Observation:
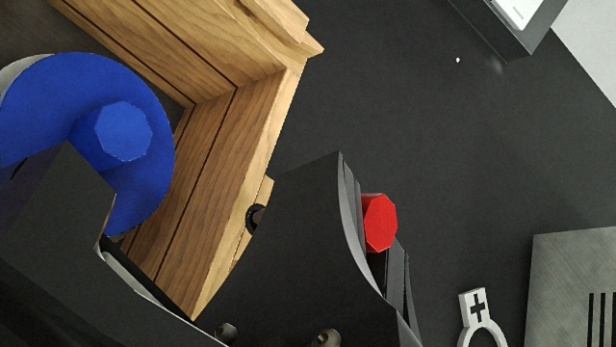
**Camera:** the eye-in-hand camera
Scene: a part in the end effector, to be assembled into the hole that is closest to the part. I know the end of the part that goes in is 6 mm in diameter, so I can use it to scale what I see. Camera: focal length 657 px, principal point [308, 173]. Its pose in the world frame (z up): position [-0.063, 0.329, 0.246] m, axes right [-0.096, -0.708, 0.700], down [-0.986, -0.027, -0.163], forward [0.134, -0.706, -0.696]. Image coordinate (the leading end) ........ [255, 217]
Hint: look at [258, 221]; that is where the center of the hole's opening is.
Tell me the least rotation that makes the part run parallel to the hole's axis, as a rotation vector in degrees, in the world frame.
[-3, 8, 0]

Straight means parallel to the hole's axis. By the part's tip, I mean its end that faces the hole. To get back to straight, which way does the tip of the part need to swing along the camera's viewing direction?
Away from the camera

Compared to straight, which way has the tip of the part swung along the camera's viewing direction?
Toward the camera

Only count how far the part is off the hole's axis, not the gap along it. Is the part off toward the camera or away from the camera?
toward the camera

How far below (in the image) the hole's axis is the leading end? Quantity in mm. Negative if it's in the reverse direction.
-1

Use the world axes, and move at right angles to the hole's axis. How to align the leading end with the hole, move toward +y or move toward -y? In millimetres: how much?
4 mm -y

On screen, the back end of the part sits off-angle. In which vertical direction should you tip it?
Up

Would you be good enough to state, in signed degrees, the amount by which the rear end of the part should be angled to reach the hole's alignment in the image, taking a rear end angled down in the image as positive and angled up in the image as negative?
-9°

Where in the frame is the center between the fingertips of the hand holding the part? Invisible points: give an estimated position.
[344, 215]

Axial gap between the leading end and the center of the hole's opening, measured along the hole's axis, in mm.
3 mm

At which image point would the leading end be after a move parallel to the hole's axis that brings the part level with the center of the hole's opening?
[248, 218]

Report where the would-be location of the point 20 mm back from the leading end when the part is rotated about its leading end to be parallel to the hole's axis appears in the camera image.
[301, 209]
